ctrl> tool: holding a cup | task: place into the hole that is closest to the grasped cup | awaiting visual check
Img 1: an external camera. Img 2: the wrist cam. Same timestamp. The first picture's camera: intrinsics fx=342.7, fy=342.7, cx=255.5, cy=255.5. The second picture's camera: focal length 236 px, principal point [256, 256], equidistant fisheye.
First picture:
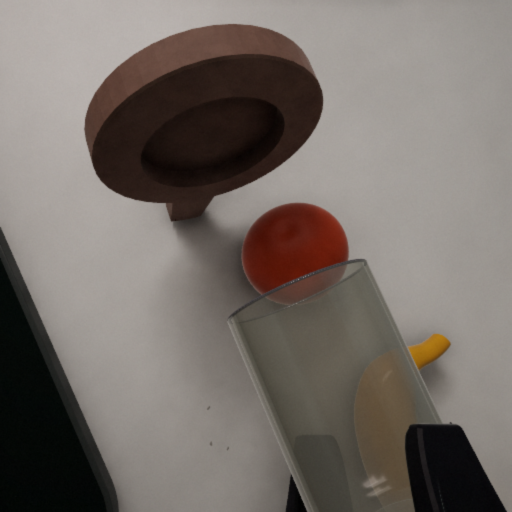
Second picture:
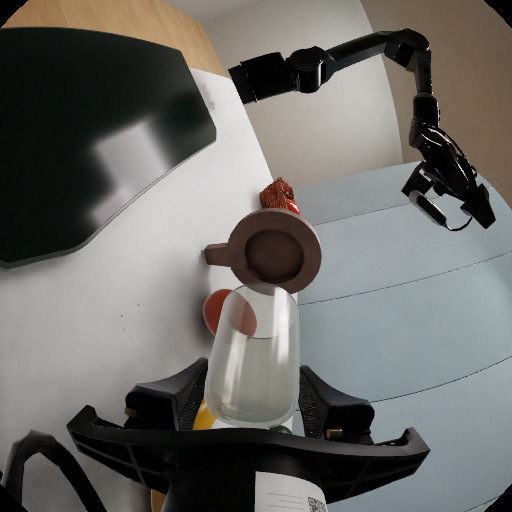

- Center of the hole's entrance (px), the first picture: [215, 149]
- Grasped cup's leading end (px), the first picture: [296, 292]
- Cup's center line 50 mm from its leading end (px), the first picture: [345, 401]
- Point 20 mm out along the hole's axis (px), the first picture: [228, 186]
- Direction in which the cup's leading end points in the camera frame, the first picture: [-0.37, -0.88, 0.29]
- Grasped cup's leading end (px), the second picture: [260, 313]
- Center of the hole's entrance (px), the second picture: [272, 258]
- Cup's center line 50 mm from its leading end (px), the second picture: [255, 357]
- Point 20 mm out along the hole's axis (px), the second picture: [270, 267]
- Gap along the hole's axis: 76.1 mm
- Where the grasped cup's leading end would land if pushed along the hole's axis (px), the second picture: [271, 269]
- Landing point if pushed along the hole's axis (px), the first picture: [242, 149]
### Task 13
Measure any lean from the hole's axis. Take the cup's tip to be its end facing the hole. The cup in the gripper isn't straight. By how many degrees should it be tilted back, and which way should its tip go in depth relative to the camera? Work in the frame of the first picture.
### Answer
5.5°, tip toward the camera
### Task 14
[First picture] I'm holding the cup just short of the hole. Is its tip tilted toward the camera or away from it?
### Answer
Away from the camera.
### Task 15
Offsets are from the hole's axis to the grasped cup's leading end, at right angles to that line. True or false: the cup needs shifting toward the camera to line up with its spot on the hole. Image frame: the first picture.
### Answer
True
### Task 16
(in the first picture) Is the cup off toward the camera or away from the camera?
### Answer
away from the camera
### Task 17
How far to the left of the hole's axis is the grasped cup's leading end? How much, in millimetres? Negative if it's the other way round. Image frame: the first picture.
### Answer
-12.5
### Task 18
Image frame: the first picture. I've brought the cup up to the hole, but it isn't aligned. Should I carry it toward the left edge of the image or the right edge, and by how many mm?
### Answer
The left edge, 12.5 mm
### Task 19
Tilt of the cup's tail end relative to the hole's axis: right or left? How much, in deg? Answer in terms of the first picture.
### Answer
Right, 3.1°
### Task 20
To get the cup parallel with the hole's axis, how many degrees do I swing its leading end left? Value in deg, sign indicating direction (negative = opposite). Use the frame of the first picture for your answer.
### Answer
-3.1
